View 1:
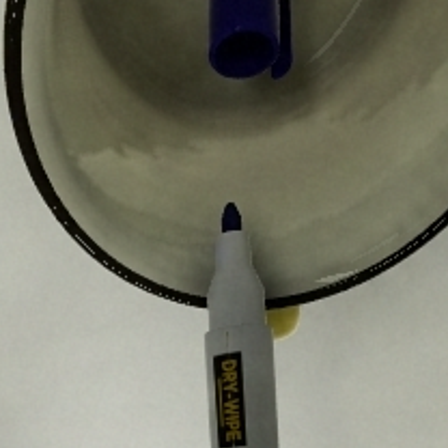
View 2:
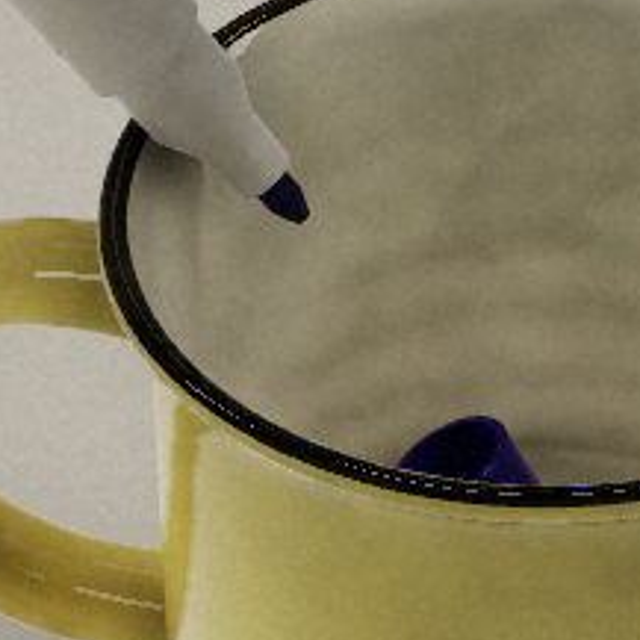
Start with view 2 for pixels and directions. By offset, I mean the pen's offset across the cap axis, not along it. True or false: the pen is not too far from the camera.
False

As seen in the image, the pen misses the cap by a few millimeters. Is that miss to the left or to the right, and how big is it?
To the right, 2 mm

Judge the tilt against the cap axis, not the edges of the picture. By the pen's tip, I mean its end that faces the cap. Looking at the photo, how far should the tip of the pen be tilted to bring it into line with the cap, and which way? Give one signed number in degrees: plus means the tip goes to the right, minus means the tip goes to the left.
-8°

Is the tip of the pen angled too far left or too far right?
Too far right
